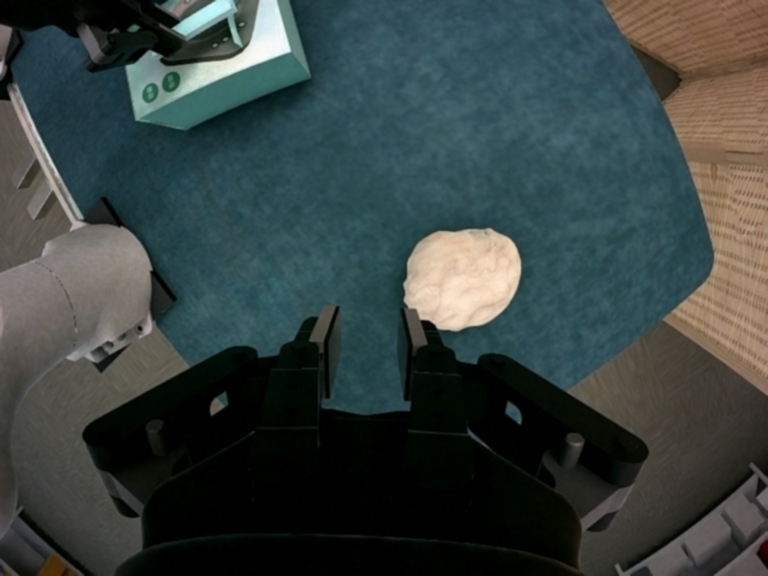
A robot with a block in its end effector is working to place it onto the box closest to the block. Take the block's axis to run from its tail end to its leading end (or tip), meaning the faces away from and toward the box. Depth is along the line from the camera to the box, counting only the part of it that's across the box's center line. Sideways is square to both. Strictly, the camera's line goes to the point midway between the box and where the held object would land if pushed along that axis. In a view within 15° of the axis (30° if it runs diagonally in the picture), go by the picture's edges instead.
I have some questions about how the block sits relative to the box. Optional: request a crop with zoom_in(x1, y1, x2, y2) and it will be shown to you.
zoom_in(100, 0, 460, 360)
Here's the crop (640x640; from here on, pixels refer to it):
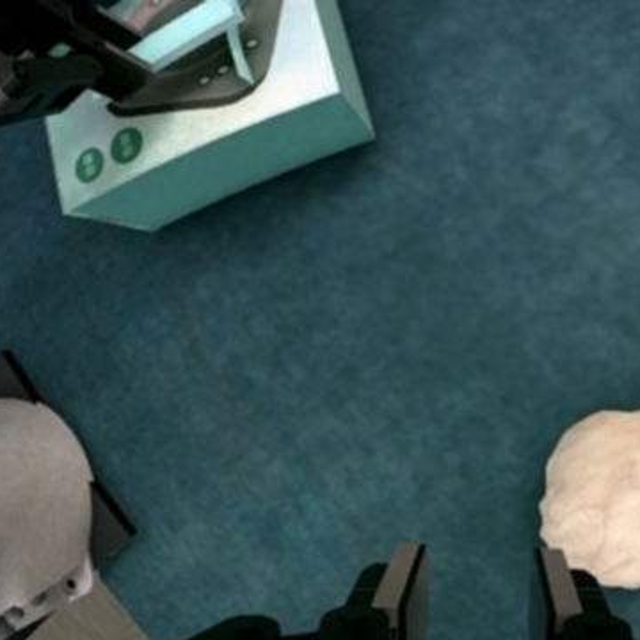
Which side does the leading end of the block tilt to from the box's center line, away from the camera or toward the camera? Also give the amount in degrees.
Toward, 11.1°
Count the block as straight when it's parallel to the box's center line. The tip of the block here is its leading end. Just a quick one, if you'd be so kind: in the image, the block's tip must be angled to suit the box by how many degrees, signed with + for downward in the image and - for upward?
-6.7°
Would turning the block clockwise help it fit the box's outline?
Yes.
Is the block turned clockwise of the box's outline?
No.
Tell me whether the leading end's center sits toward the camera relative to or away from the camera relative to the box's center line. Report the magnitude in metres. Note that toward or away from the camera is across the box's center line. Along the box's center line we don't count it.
Toward, 0.0111 m
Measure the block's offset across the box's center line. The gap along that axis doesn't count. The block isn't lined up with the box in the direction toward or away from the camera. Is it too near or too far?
Too near
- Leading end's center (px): (166, 51)
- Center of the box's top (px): (168, 60)
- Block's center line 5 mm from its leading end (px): (161, 46)
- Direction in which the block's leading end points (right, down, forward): [0.06, -0.09, 0.99]
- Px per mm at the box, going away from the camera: 1.5
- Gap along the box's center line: 0.0236 m
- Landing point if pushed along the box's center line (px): (186, 64)
